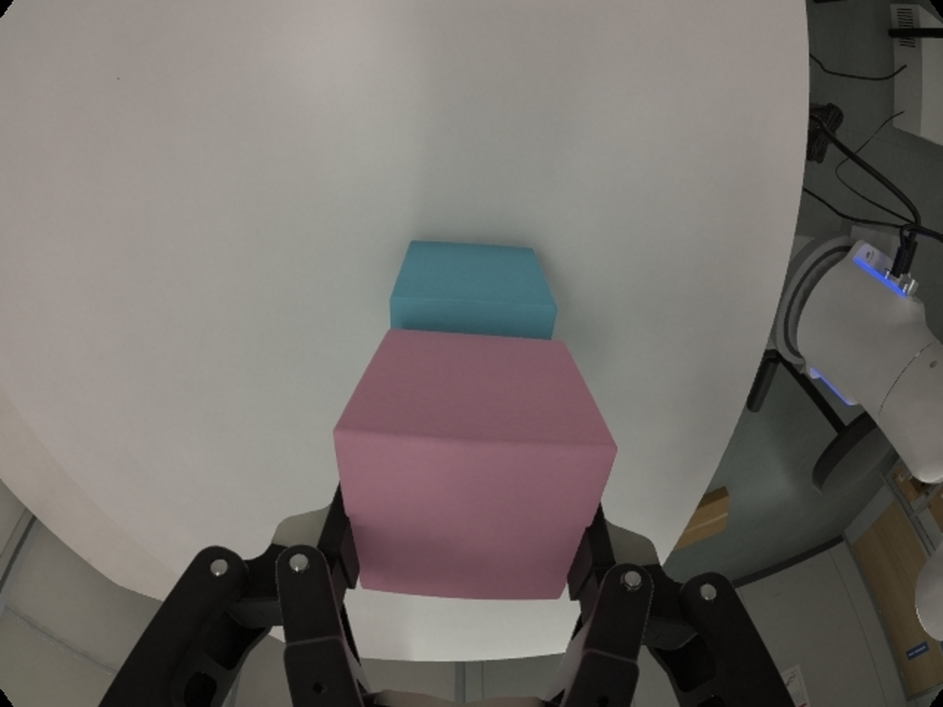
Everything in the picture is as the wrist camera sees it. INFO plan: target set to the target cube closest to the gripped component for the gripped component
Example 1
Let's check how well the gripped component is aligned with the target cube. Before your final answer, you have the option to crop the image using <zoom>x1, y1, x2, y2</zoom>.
<zoom>210, 110, 640, 540</zoom>
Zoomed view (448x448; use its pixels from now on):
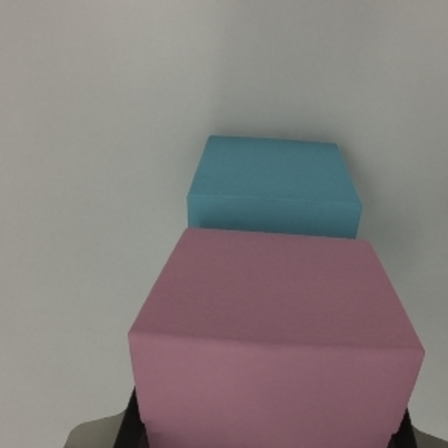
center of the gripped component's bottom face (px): x=271, y=312
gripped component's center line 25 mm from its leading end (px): x=270, y=355
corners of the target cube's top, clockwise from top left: x=185, y=194, x=364, y=205, x=335, y=329, x=192, y=323
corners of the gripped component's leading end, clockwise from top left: x=184, y=225, x=370, y=239, x=342, y=380, x=189, y=370
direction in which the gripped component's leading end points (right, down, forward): [0.01, -0.41, 0.91]
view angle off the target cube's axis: 38.2°
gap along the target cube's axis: 15.6 mm
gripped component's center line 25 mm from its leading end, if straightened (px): x=272, y=367
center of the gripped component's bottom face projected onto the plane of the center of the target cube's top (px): x=271, y=283
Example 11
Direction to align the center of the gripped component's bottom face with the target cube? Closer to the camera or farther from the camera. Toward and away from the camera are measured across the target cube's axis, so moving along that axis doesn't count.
closer
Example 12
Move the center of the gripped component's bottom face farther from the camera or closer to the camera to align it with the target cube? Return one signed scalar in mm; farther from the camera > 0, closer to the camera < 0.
-6.4
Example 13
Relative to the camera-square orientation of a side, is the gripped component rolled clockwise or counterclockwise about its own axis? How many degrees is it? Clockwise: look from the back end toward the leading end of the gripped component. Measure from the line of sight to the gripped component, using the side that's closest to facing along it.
3.0° clockwise
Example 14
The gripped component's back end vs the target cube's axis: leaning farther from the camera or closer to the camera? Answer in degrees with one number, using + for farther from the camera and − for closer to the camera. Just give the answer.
-11.8
